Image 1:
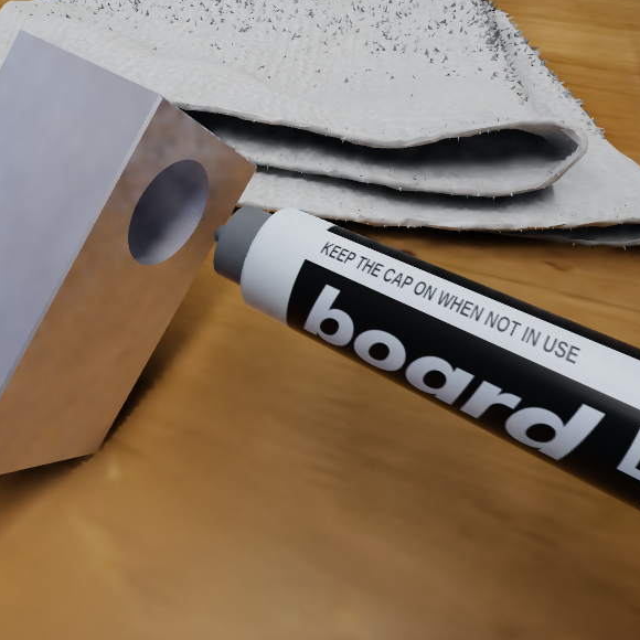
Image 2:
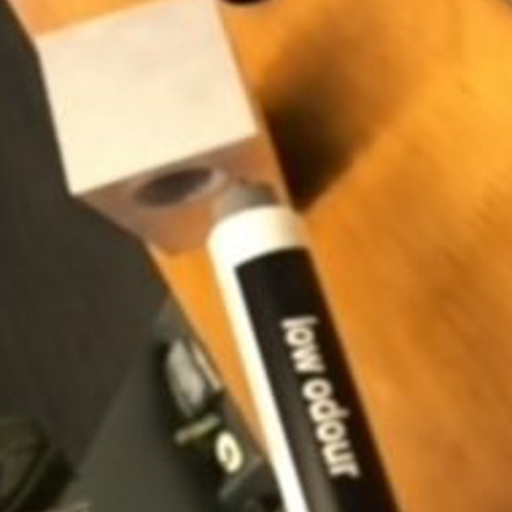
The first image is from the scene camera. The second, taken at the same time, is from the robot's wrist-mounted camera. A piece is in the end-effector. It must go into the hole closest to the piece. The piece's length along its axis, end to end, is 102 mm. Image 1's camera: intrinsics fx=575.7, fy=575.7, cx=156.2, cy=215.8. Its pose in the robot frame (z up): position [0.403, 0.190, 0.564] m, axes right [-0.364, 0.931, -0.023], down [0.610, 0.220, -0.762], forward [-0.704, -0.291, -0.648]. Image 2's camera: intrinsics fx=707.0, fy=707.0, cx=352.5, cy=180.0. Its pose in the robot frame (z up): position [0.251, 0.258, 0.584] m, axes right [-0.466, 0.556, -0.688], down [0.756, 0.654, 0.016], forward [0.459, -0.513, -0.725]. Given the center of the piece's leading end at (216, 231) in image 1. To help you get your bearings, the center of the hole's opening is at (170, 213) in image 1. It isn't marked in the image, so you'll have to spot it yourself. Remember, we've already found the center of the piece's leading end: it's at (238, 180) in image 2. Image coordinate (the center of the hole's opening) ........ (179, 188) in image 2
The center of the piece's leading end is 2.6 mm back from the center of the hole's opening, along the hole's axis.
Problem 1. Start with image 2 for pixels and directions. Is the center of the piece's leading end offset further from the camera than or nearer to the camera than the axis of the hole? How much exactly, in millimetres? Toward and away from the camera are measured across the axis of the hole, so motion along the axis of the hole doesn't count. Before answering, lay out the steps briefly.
Image 2: leading end at (238, 180), hole at (179, 188)
Image 1: leading end at (216, 231), hole at (170, 213)
Let g be the gap along the axis, d the offset away from image 2's camera, and s the offset to the right in image 2
s ≈ 11.8 mm
In image 2 it looks 1.5 mm out along the axis: 0.94 g + 0.34 d - 0.01 s = 1.5
In image 1 it looks -1.6 mm across the axis (down is positive): 1.0 d + 0.05 s = -1.6
Solving: g = 2.5 mm, d = -2.2 mm
Final answer: 2.2 mm nearer
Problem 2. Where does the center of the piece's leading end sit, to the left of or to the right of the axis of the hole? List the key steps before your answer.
Leading end at (238, 180), hole at (179, 188)
Gap along the axis ≈ 2.6 mm
Pushed straight in, it lands at (235, 168)
Its miss has a component of 58.7 px to the right
Scale that way ≈ 4.97 px/mm
Offset = 58.7 / 4.97 = 11.8 mm
Final answer: right
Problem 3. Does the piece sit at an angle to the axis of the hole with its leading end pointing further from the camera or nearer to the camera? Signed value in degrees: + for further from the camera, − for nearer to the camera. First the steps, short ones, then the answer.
If it were straight, the piece would be seen about 71° from end-on
It's seen about 65° from end-on
Its tail end leans 71 - 65 = 6° nearer to the camera, so its leading end points further from the camera
Final answer: 6
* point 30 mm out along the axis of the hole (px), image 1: (330, 312)
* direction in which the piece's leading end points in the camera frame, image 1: [-0.76, -0.37, 0.54]
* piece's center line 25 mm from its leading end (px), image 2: (275, 293)
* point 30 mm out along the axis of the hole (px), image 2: (218, 328)
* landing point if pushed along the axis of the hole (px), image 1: (205, 224)
